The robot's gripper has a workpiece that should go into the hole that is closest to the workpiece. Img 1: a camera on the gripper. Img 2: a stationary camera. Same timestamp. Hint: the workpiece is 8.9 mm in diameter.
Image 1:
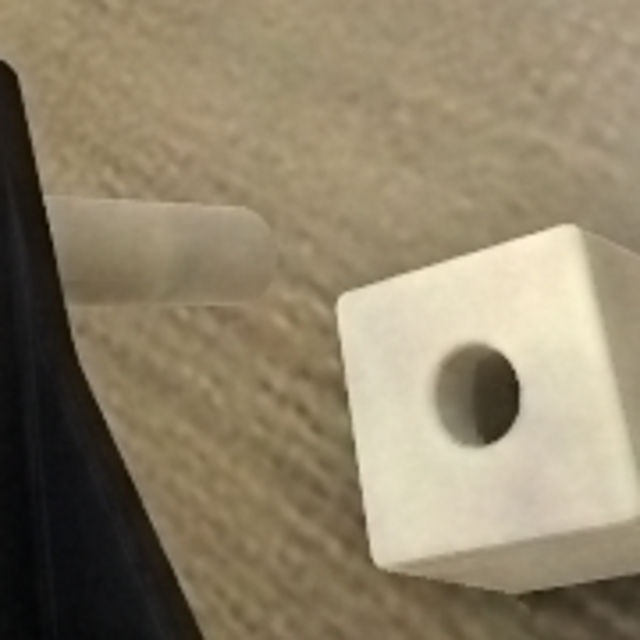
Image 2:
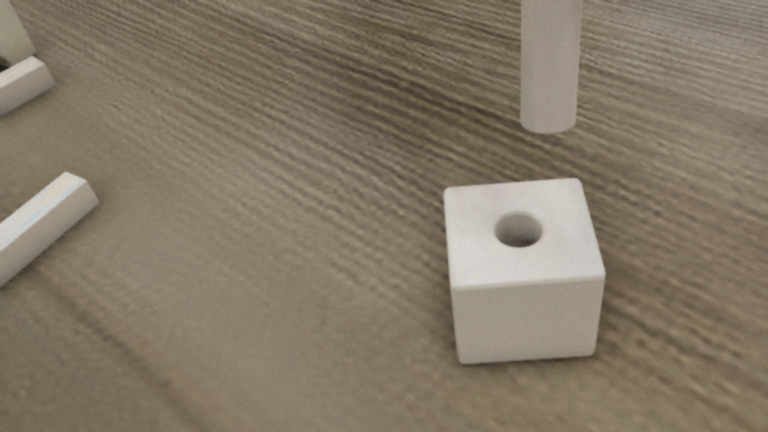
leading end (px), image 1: (239, 255)
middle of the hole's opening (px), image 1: (472, 394)
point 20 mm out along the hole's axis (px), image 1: (363, 359)
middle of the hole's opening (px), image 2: (518, 227)
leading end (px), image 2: (547, 122)
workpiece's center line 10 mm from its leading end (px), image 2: (549, 65)
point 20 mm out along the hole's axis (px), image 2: (518, 153)
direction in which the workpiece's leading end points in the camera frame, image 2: [0.10, 0.83, 0.55]
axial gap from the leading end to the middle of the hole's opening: 33.2 mm
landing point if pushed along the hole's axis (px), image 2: (542, 255)
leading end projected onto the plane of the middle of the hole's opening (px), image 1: (427, 323)

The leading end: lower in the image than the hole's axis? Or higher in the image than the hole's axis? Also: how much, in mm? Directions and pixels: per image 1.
5.3 mm higher

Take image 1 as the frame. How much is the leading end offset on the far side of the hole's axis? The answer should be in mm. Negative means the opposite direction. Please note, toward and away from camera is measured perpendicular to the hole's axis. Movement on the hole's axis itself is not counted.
7.2

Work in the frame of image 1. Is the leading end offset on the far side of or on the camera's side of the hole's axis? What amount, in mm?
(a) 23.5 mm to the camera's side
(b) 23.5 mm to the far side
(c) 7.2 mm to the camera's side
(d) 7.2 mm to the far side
d

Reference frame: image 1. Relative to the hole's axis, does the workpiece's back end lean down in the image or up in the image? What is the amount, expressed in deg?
10° down

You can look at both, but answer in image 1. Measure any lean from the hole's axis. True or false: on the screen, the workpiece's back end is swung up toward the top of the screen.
False

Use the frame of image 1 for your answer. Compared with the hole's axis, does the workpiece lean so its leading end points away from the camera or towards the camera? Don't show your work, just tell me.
away

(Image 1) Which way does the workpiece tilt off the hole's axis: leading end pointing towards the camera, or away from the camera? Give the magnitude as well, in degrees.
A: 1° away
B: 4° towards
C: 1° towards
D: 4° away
D
